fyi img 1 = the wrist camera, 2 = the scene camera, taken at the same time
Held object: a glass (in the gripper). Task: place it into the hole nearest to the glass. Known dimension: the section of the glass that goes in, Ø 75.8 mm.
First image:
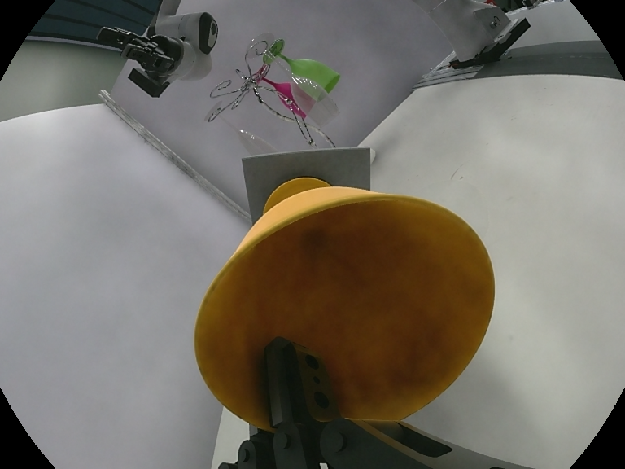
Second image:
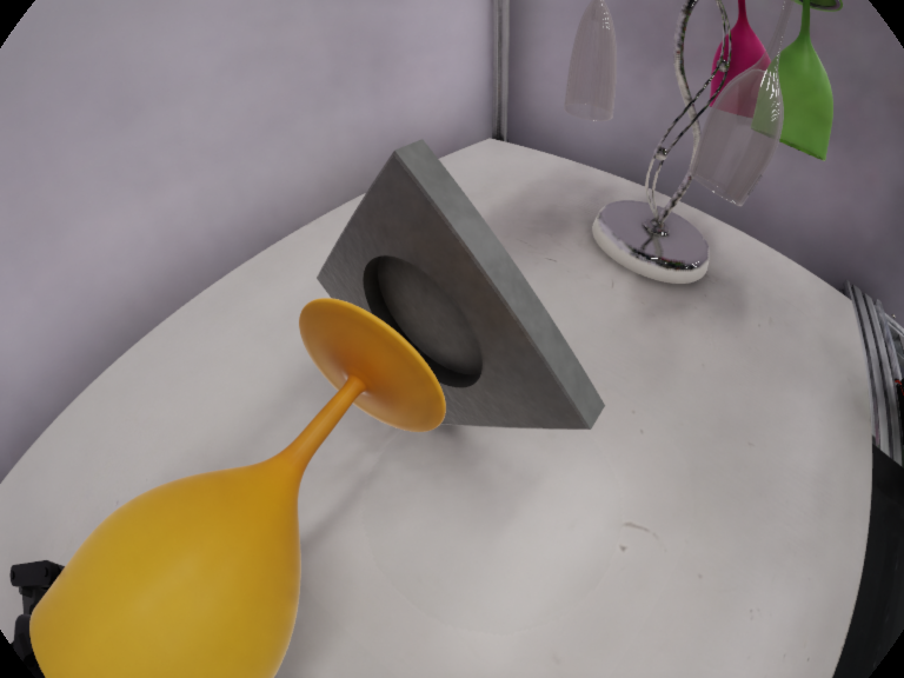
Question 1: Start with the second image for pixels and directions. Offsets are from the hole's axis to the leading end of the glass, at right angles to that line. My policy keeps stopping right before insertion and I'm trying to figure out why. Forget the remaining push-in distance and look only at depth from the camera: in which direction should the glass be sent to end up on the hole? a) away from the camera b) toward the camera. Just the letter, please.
a
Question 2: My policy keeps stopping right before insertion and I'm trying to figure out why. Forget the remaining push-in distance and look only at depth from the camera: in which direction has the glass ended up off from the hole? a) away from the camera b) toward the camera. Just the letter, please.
b
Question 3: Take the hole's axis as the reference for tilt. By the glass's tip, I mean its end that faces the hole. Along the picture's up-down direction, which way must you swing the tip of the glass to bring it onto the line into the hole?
Downward
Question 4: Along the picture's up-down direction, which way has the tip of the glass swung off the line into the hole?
Upward
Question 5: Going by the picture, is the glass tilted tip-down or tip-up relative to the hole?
tip-up
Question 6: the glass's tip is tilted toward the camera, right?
no
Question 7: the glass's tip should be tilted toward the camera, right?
yes
